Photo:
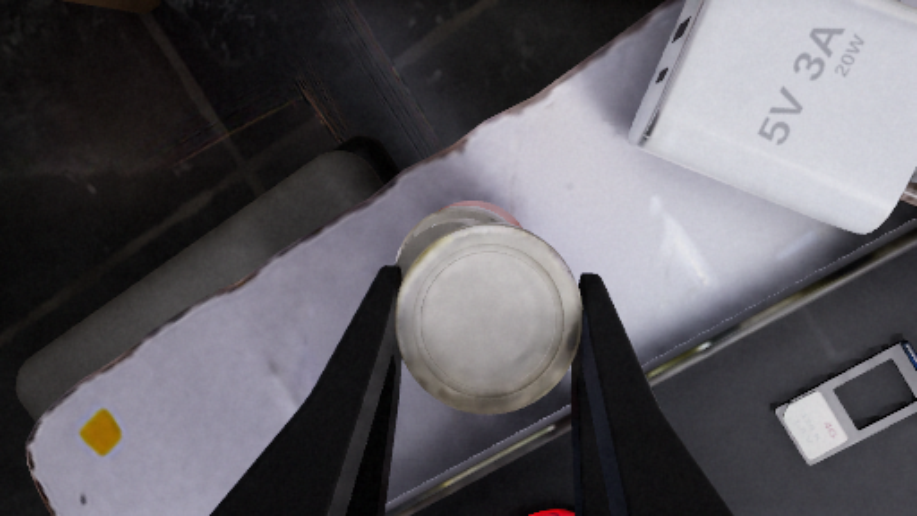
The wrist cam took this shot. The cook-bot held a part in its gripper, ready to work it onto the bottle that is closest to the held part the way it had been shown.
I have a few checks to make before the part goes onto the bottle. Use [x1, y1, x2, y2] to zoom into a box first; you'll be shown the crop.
[250, 80, 630, 460]
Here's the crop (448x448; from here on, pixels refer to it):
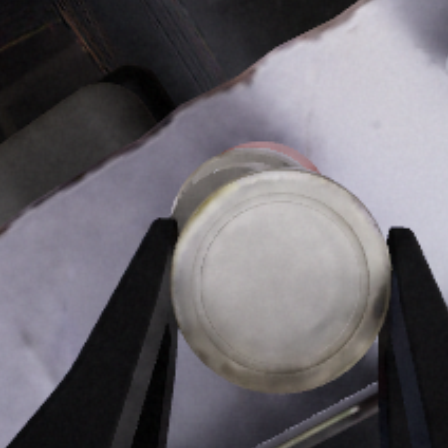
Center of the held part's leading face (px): (280, 271)
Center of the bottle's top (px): (241, 244)
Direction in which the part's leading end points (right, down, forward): [0.06, -0.10, 0.99]
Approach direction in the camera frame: [0.12, -0.17, 0.98]

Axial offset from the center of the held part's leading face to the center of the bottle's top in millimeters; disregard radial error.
Unclear from nearly end-on: roughly 0 to 10 mm. A side view would settle it.
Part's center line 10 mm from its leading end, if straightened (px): (274, 288)
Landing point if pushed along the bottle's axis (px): (282, 265)

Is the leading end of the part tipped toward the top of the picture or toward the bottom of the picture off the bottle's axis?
Down

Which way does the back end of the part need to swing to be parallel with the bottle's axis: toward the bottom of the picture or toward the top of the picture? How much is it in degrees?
4 deg down

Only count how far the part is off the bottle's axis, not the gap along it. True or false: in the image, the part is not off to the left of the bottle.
True

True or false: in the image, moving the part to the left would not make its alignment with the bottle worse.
True

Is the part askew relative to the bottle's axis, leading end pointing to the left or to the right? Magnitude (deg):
4 deg left

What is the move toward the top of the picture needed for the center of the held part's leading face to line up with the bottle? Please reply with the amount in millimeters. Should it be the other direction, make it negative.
+3
